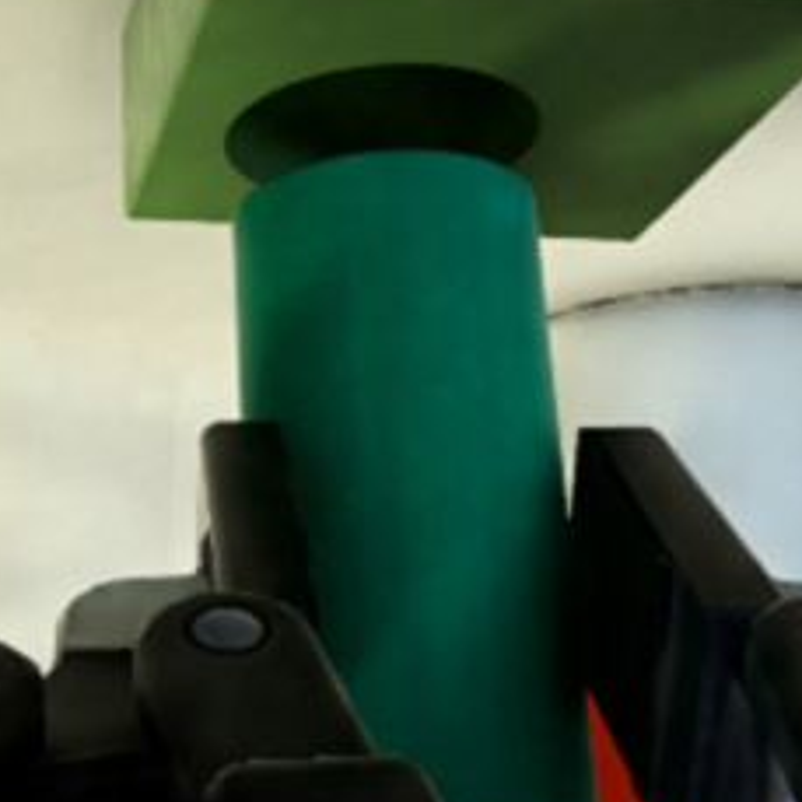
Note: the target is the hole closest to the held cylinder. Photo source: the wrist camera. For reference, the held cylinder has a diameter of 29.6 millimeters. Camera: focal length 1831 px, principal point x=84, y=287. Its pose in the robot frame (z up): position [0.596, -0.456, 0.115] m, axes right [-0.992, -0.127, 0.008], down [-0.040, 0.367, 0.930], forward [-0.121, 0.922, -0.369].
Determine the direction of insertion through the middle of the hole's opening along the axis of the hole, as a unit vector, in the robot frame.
[0.00, 0.00, -1.00]
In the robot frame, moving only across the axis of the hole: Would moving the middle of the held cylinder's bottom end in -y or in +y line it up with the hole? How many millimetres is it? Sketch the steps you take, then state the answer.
Move right ≈ 0.5 mm, along [-0.95, -0.30, 0.00]
Move away from the camera ≈ -5.1 mm, along [-0.30, 0.95, 0.00]
y: 0.5 × -0.3 + -5.1 × 0.95 = -5.0 mm
Final answer: -y, 5.0 mm
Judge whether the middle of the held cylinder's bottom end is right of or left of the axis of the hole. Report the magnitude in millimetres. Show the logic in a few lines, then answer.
Leading end at x=381, y=210, hole at x=380, y=138
Gap along the axis ≈ 5.4 mm
Pushed straight in, it lands at x=377, y=161
Its miss has a component of 4.6 px left
Scale that way ≈ 10.25 px/mm
Offset = 4.6 / 10.25 = 0.4 mm
Final answer: Left, 0.4 mm
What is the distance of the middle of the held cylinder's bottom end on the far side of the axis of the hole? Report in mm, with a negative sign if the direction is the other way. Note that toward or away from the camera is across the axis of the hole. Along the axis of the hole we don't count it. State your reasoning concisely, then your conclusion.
Leading end at x=381, y=210, hole at x=380, y=138
Gap along the axis ≈ 5.4 mm
Pushed straight in, it lands at x=377, y=161
Its miss has a component of 22.0 px away from the camera
Scale that way ≈ 4.36 px/mm
Offset = 22.0 / 4.36 = 5.0 mm
Final answer: 5.0
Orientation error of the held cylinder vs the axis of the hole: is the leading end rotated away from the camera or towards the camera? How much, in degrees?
Towards, 1 degree
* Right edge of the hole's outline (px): x=541, y=125
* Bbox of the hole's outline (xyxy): [224, 63, 540, 202]
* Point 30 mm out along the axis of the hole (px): x=402, y=433
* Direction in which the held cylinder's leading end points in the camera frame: [-0.01, -0.93, 0.36]
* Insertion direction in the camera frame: [-0.01, -0.93, 0.37]
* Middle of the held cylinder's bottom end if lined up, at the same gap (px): x=384, y=189
